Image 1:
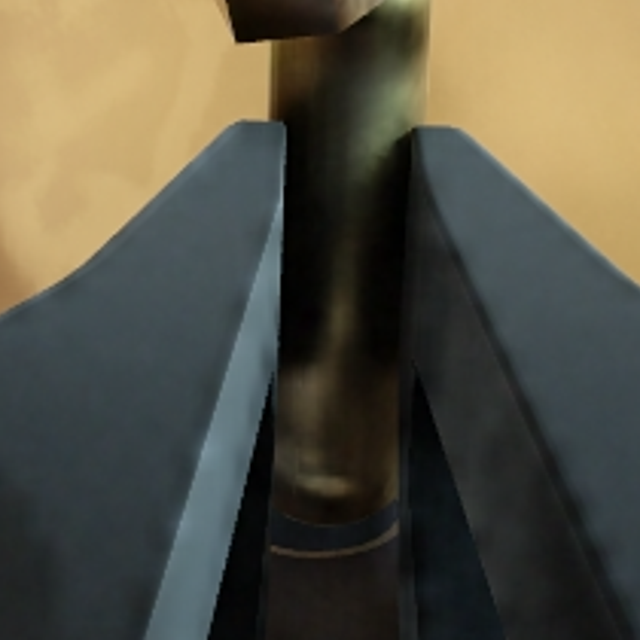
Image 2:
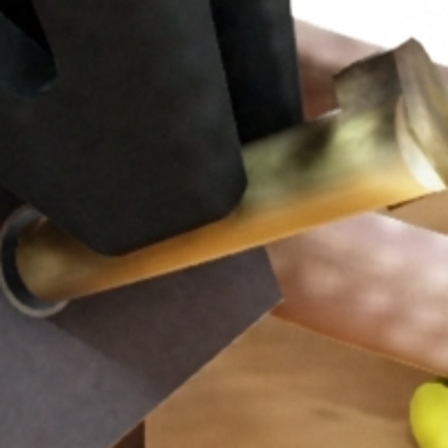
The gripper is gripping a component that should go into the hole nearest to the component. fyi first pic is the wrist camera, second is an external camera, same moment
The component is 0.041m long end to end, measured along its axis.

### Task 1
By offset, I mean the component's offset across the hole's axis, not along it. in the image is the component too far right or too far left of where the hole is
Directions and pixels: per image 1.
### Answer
too far right

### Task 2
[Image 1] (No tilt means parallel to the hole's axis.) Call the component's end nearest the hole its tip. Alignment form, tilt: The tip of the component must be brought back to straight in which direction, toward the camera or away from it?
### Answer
The tip must be brought back 5° toward the camera.
